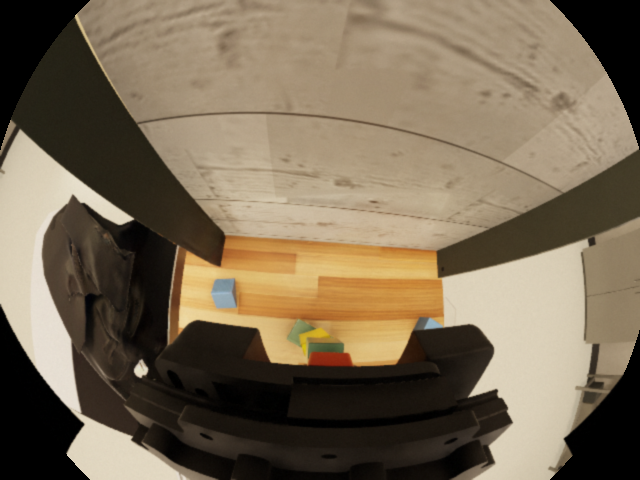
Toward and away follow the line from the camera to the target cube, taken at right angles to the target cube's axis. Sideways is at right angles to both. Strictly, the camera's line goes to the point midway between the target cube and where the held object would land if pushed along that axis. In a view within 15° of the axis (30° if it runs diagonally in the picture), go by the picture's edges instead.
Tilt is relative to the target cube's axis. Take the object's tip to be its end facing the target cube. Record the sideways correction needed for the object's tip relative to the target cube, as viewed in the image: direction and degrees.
Left, 10°
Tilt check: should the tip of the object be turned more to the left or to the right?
left
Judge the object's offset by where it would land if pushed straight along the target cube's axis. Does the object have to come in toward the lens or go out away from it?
in
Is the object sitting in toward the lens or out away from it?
out
